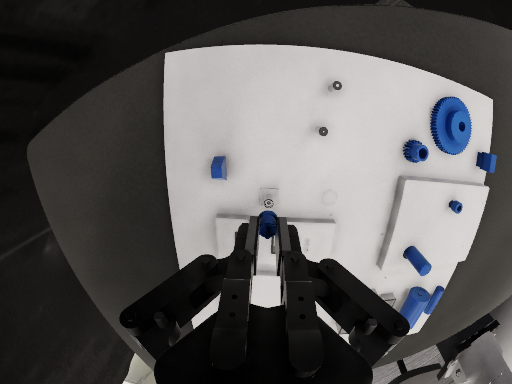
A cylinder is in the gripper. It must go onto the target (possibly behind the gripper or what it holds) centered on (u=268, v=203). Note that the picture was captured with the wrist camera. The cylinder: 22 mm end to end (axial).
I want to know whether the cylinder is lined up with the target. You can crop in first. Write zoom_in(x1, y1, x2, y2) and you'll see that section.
zoom_in(230, 180, 330, 280)
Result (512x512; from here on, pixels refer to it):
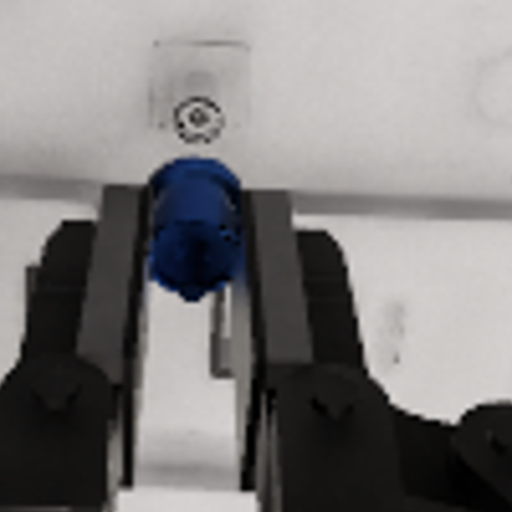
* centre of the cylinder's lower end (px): [192, 195]
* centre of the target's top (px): [197, 122]
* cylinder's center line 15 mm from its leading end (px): [192, 258]
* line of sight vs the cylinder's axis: 34 deg
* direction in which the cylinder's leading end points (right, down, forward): [0.05, -0.46, 0.88]
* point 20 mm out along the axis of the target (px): [194, 169]
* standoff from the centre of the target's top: 29.5 mm
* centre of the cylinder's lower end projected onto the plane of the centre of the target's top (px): [197, 122]
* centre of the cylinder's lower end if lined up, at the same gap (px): [192, 195]
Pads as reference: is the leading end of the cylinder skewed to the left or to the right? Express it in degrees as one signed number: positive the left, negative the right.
0
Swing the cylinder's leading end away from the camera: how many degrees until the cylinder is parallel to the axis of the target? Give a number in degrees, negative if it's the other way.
+10
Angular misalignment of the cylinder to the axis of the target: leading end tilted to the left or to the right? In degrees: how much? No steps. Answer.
left, 2 deg
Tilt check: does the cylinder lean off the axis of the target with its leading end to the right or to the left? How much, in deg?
left, 2 deg
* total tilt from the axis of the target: 10 deg
